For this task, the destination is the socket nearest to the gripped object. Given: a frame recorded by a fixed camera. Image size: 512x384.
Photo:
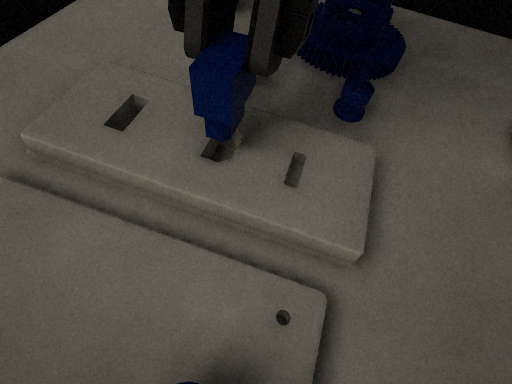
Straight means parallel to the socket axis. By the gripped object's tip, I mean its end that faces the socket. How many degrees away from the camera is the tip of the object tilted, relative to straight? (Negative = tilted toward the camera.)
2°
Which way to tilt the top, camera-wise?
Away from the camera.
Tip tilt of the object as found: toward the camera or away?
As found, the tip is tilted 2° away from the camera.
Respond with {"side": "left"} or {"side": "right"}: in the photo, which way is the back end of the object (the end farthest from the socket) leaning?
{"side": "left"}
